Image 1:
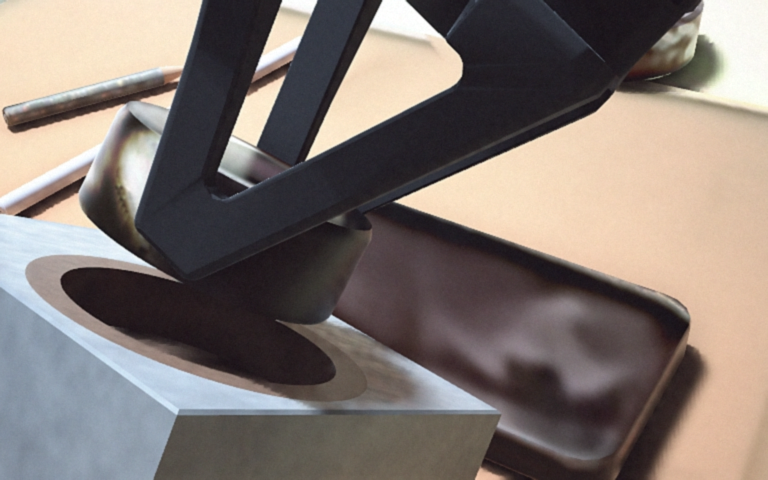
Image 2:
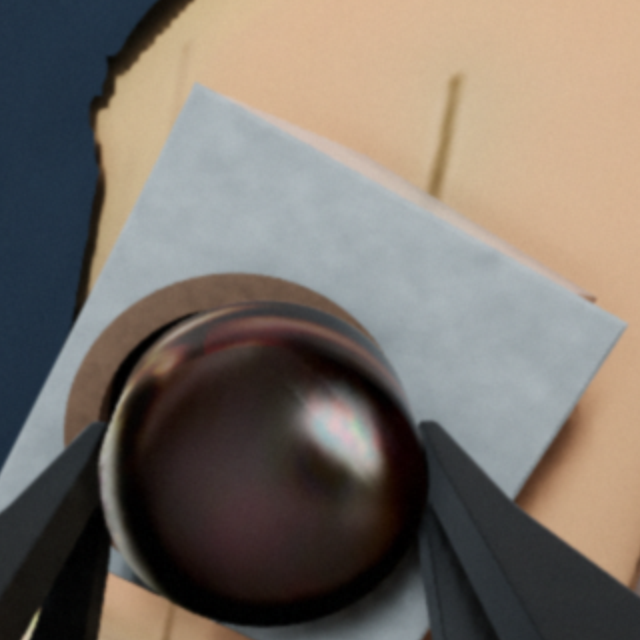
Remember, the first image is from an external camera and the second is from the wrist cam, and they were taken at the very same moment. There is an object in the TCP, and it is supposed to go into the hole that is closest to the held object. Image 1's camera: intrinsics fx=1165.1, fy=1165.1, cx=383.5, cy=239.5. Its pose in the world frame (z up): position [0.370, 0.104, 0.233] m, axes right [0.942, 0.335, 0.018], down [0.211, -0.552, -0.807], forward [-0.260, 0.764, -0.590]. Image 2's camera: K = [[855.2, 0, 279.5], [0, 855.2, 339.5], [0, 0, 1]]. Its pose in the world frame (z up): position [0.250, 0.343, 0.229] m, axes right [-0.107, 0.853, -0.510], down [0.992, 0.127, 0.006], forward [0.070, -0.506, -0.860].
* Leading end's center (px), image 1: (206, 255)
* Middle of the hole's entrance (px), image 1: (201, 322)
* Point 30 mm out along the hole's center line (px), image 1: (256, 176)
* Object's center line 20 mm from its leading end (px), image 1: (252, 164)
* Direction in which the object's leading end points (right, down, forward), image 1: [-0.47, 0.87, 0.15]
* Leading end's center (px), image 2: (264, 437)
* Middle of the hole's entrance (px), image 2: (236, 442)
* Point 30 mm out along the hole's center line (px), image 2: (229, 510)
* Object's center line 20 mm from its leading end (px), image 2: (263, 496)
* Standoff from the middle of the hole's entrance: 11.3 mm
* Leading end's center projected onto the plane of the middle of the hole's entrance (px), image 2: (264, 416)
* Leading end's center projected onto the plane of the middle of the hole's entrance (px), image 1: (186, 308)
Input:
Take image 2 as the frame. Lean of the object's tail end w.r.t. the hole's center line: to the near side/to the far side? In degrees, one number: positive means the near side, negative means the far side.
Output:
-7.0
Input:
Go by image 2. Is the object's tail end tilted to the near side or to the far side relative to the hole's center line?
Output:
Far side
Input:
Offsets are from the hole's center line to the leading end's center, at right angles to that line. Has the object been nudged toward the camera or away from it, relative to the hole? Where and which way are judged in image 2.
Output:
Toward it
